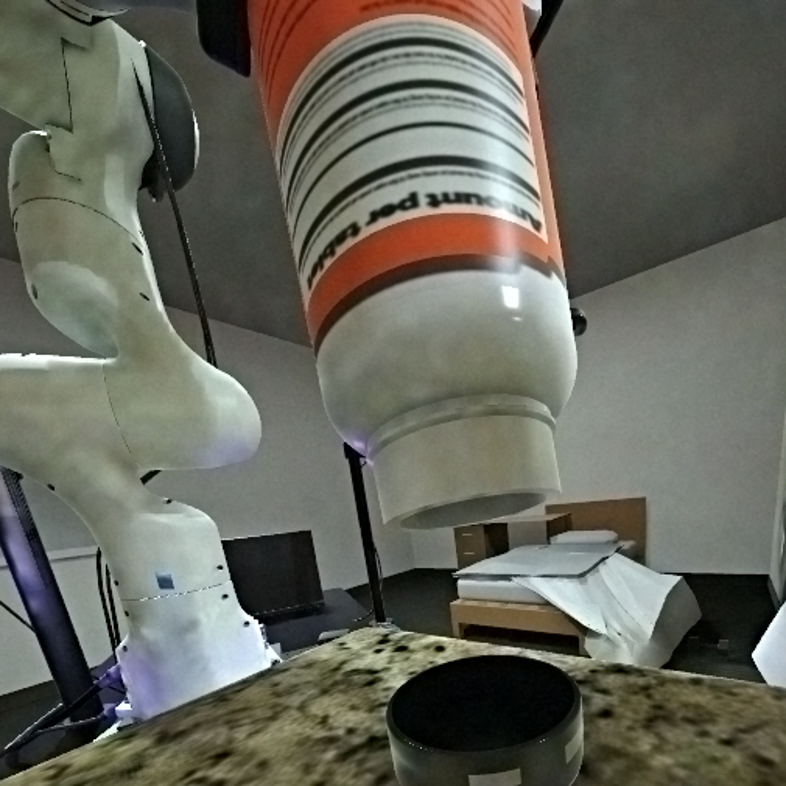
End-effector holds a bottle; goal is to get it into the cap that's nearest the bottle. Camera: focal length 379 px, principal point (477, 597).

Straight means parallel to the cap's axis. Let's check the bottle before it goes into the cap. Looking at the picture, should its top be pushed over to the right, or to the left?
Right
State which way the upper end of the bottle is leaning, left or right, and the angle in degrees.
Left, 4 degrees
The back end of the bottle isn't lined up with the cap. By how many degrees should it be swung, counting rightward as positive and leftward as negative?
+4°
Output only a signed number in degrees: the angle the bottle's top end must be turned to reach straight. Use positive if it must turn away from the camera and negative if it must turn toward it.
-11
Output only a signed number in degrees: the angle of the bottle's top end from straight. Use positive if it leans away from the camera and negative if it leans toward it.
11
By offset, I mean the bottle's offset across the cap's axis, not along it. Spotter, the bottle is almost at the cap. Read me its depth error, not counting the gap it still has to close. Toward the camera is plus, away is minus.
-10 mm
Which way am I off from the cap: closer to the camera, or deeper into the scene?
Deeper into the scene.
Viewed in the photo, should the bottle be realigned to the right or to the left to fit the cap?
Left
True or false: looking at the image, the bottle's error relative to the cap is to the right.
True
